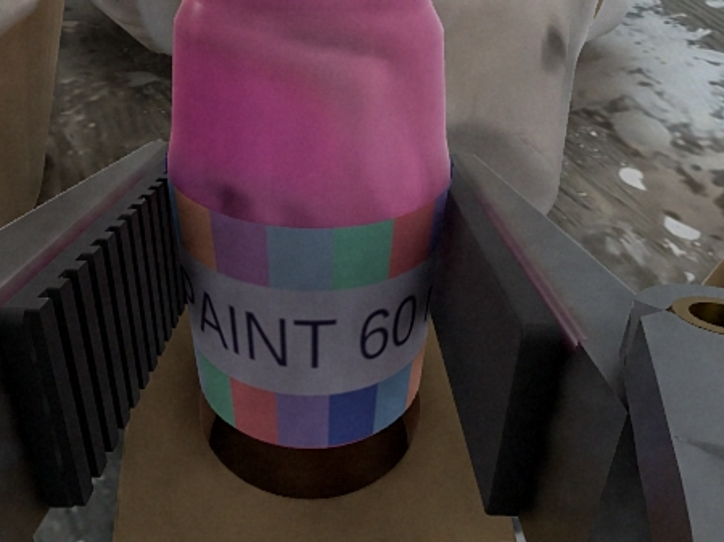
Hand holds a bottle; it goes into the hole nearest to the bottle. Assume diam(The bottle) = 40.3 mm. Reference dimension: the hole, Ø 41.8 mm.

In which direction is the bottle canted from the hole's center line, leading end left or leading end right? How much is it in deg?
1.2° right
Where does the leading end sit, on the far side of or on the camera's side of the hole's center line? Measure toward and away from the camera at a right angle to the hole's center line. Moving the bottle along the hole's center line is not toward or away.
far side
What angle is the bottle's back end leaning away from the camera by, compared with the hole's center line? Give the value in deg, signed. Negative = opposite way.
12.2
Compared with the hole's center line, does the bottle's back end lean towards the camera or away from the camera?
away
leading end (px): (311, 372)
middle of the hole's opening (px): (311, 397)
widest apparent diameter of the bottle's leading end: 213 px
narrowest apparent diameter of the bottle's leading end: 143 px
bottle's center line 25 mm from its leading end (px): (310, 256)
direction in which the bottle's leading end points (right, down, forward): [-0.04, 0.73, 0.69]
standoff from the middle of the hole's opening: 5 mm
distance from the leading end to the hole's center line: 2 mm
